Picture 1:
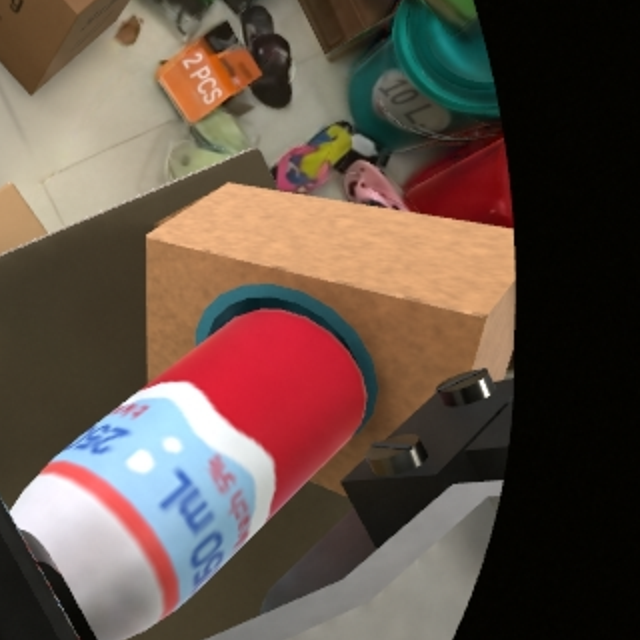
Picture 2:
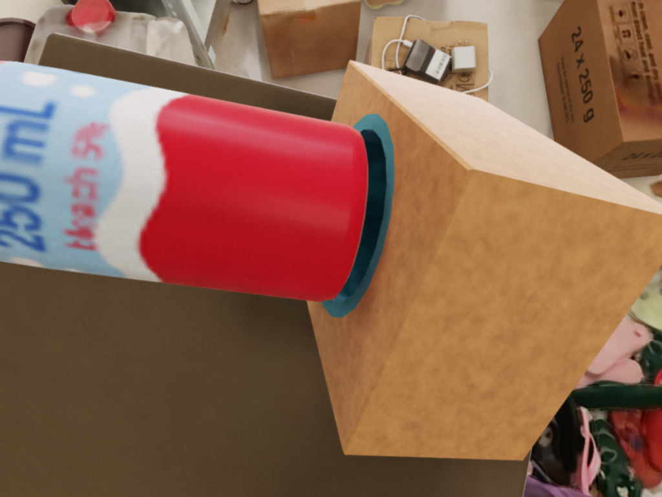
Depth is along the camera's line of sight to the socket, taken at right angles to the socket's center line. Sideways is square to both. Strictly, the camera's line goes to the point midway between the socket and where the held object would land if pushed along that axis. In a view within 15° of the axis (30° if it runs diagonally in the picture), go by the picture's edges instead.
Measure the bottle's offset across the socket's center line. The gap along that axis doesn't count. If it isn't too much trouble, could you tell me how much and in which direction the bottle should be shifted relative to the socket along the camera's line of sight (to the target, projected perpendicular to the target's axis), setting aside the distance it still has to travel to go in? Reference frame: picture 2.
6.1 mm away from the camera

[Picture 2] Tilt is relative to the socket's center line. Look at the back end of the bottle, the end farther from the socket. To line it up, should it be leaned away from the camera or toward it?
Toward it

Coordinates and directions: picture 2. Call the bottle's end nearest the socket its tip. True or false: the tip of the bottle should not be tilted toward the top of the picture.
True

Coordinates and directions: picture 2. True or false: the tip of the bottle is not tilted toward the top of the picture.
False

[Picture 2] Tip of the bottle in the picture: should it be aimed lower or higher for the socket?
lower
